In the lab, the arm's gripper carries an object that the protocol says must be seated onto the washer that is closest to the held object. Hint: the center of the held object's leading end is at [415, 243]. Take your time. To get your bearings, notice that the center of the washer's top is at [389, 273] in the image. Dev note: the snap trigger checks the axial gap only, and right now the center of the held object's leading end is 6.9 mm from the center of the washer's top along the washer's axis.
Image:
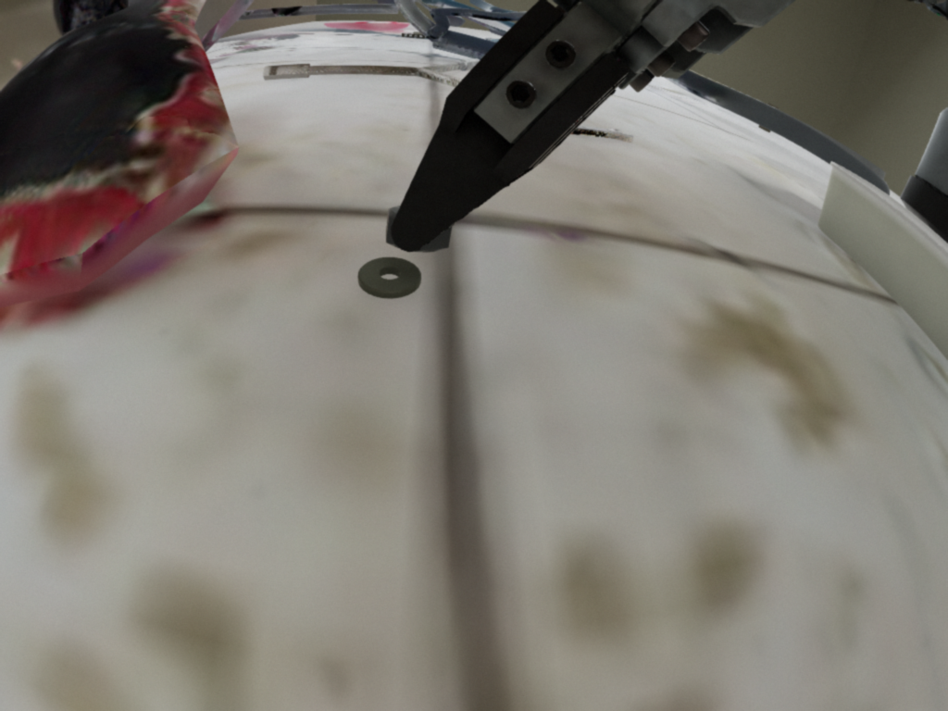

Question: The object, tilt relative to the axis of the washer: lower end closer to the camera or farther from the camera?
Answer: Closer
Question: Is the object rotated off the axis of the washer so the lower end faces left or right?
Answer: Left
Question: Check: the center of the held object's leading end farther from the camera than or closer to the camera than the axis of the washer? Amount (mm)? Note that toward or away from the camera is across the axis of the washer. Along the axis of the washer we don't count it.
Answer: 3.5 mm farther
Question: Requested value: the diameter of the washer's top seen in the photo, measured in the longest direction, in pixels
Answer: 64
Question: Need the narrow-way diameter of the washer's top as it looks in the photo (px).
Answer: 36
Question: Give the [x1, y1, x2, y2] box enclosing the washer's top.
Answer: [357, 256, 421, 292]
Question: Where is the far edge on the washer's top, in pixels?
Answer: [391, 256]
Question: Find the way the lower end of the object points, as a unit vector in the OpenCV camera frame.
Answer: [-0.17, 0.84, 0.51]
